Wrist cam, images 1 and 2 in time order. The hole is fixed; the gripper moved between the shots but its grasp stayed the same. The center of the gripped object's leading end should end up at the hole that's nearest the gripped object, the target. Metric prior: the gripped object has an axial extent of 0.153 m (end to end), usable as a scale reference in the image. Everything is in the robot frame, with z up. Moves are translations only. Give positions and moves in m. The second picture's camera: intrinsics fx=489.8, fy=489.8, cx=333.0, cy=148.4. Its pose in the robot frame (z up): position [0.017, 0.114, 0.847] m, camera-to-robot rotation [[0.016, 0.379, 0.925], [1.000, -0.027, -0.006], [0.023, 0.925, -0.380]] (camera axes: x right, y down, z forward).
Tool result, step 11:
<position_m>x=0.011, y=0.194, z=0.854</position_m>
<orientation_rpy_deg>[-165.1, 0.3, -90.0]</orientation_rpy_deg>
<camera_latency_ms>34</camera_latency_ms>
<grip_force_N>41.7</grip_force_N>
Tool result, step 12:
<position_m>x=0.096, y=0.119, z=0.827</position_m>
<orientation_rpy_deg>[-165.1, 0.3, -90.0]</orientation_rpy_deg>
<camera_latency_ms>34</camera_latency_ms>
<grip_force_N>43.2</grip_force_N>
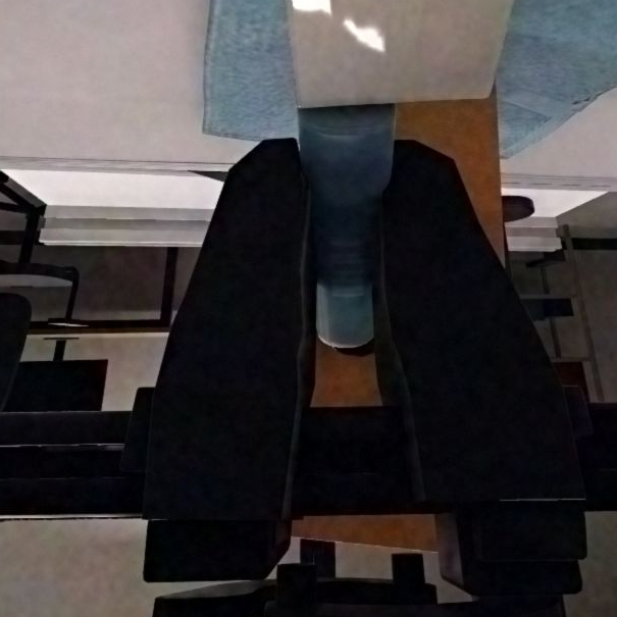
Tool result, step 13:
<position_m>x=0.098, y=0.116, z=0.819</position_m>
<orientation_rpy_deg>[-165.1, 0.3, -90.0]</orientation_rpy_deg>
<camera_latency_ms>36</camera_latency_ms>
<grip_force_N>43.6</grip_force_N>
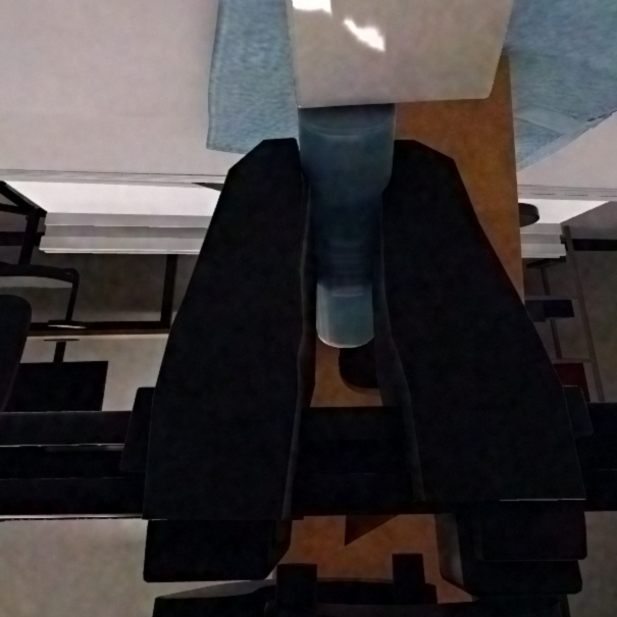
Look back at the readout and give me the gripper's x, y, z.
x=0.098, y=0.116, z=0.819
